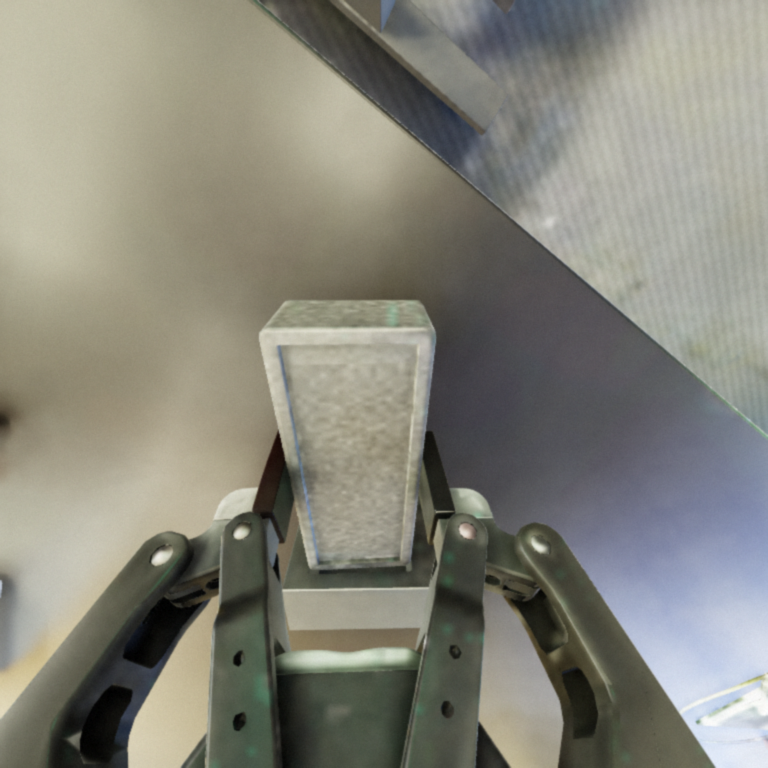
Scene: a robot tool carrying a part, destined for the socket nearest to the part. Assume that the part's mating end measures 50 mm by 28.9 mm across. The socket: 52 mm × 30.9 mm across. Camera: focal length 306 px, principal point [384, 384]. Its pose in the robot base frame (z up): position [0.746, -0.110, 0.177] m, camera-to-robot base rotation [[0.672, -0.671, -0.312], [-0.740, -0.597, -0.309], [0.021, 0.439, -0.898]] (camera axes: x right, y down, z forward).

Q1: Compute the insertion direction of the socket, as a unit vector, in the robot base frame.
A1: [-0.75, -0.66, 0.00]

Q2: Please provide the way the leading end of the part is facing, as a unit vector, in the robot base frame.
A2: [-0.74, -0.66, -0.10]

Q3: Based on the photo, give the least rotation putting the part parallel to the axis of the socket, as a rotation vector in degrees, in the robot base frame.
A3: [-4, 5, 0]

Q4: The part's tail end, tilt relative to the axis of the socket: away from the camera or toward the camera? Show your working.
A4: If it were straight, the part would be seen about 37° from end-on
It's seen about 31° from end-on
Its tail end leans 37 - 31 = 6° toward the camera, so its leading end points away from the camera
Answer: toward

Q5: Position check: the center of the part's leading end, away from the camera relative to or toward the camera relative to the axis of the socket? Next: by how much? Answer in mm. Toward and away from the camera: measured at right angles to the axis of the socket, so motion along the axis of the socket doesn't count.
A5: toward, 0.2 mm

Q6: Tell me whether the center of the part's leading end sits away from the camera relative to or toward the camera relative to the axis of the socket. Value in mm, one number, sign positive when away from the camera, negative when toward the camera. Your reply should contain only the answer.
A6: -0.2

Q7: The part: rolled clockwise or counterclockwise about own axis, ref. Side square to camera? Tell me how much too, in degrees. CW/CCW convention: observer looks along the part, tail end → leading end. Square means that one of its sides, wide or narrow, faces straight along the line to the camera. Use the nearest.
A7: clockwise, 3°
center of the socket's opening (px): [361, 544]
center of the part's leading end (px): [361, 541]
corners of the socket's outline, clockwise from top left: [317, 521], [407, 520], [412, 572], [306, 574]
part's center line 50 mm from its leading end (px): [358, 477]
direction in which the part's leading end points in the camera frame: [-0.02, 0.85, 0.53]
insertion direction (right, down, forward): [-0.01, 0.90, 0.44]
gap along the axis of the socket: 2.7 mm
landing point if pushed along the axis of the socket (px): [361, 545]
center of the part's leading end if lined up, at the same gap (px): [361, 541]
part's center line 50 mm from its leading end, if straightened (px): [359, 468]
